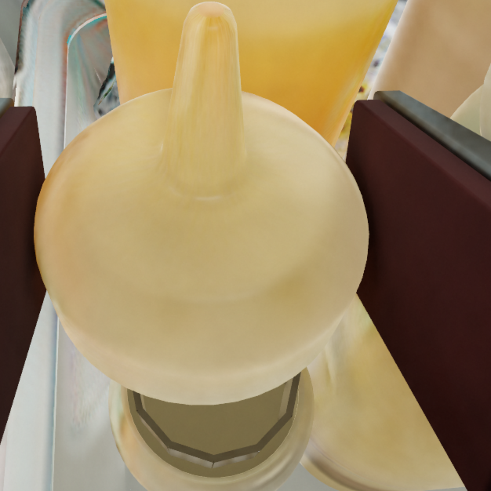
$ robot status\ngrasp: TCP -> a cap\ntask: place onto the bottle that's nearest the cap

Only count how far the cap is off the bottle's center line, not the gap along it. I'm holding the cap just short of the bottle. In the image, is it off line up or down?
up
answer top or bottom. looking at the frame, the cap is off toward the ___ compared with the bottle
top
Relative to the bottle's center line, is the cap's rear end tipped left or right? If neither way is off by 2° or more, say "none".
none
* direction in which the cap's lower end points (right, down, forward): [0.00, 0.57, 0.82]
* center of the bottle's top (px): (214, 368)
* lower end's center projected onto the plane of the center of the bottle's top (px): (197, 346)
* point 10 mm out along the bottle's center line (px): (215, 355)
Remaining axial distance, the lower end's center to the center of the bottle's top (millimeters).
Hard to tell from nearly end-on: probably 43 to 55 mm. A look from the side would settle it.
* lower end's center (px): (198, 260)
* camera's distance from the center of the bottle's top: 11.9 cm
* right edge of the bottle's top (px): (299, 368)
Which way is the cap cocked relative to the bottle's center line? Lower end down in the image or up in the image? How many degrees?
down, 5.4°
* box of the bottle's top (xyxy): [129, 289, 299, 461]
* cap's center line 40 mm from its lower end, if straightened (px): (200, 52)
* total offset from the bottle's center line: 6.0 mm
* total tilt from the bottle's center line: 5.6°
